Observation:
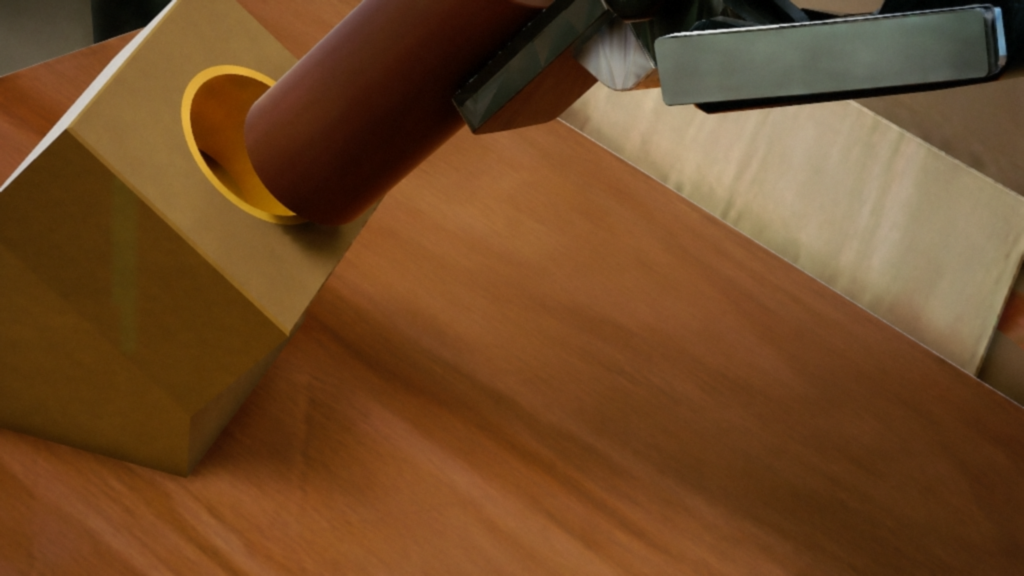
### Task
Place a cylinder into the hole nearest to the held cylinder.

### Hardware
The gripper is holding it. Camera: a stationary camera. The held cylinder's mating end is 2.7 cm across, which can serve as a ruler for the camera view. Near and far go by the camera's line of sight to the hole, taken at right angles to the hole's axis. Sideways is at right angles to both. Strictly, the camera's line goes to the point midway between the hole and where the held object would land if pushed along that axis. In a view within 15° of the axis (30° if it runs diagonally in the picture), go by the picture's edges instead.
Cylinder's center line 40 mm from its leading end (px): [443, 37]
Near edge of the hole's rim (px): [218, 179]
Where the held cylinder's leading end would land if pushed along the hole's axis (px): [286, 178]
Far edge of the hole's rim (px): [298, 109]
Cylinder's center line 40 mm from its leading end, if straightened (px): [447, 36]
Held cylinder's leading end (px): [308, 158]
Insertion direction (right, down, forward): [-0.62, 0.48, 0.62]
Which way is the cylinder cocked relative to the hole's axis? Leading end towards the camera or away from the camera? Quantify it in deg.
Away, 1 deg
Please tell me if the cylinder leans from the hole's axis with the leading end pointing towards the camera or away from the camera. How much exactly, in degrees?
Away, 1 deg
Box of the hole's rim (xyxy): [190, 74, 326, 215]
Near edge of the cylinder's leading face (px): [269, 193]
